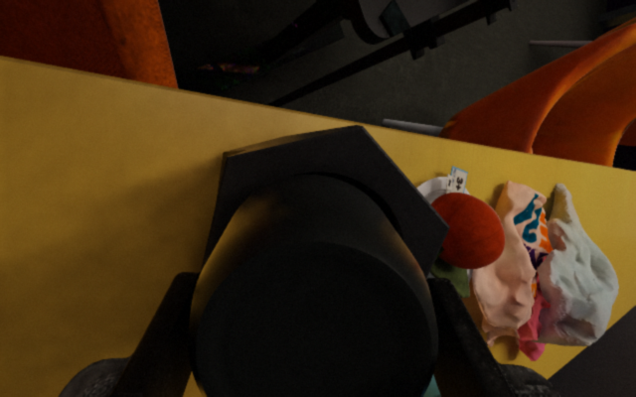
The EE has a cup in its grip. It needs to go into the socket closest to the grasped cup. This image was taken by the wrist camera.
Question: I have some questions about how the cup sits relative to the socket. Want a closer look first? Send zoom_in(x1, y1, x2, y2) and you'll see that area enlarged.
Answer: zoom_in(190, 47, 540, 397)
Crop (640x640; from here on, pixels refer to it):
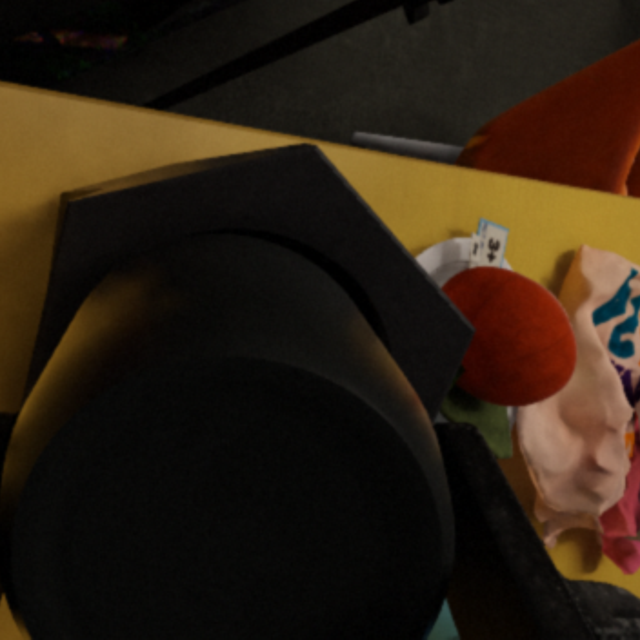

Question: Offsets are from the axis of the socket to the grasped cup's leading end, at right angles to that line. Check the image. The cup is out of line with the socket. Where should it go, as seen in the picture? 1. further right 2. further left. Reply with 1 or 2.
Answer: 1

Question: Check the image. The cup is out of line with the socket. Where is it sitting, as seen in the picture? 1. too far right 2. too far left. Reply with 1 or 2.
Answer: 2

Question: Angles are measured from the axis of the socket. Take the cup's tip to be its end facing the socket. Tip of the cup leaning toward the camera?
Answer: No

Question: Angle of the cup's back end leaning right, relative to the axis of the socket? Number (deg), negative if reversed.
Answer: 3

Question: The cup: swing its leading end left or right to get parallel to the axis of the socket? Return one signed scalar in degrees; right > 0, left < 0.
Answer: 3
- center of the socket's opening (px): [237, 375]
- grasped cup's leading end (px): [220, 389]
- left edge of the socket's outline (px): [86, 358]
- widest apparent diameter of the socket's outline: 306 px
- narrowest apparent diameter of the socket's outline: 272 px
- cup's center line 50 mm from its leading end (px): [222, 486]
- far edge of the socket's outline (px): [222, 505]
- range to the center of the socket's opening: 14.8 cm
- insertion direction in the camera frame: [0.04, -0.25, 0.97]
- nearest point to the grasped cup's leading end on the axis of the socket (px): [236, 390]
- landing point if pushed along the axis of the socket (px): [222, 375]
